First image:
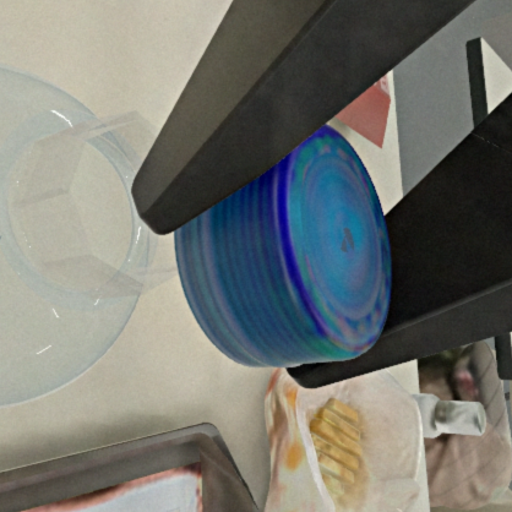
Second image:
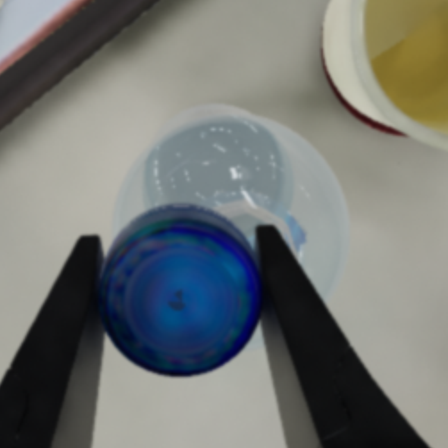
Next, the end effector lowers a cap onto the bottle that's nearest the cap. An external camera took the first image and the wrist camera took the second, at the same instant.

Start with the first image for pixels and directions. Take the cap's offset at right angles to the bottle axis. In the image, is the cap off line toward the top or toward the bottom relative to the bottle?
Toward the bottom

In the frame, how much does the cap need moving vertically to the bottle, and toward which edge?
11 mm, toward the top edge

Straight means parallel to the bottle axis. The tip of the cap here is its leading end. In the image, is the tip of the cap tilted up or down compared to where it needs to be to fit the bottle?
down

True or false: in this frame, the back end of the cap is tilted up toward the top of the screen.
True

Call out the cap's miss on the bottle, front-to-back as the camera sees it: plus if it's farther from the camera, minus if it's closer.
+8 mm

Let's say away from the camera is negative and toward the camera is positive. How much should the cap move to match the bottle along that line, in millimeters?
+8 mm

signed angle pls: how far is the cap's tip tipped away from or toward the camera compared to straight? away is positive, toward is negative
-2°

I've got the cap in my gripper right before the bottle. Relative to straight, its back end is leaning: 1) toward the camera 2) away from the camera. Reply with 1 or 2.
2
